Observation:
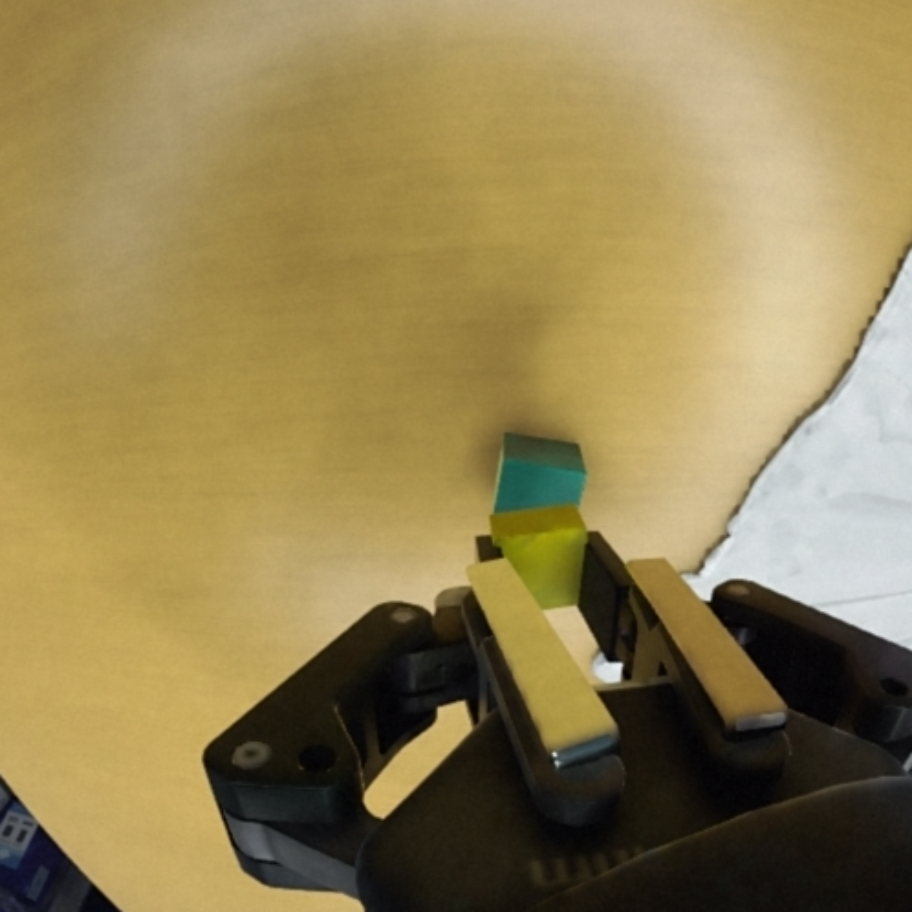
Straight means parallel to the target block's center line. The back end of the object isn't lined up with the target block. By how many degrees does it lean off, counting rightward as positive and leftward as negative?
+8°
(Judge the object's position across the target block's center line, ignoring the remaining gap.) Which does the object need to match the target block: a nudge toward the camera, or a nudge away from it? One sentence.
It needs a nudge away from the camera.
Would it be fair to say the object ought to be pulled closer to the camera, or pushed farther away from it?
pushed
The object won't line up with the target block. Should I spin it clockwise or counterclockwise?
Spin it 14° clockwise.
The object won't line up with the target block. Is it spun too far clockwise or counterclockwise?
It's spun 14° too far counterclockwise.
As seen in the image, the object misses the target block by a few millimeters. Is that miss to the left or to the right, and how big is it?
To the left, 1.9 mm
